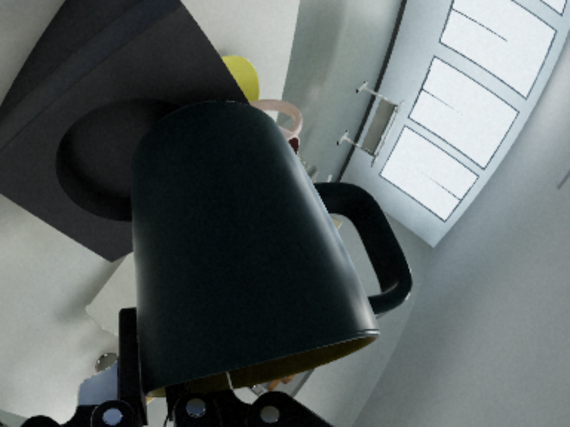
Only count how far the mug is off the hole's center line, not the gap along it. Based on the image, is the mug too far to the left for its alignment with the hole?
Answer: No
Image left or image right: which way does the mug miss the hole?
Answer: Image right
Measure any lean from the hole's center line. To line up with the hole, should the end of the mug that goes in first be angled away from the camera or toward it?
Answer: away
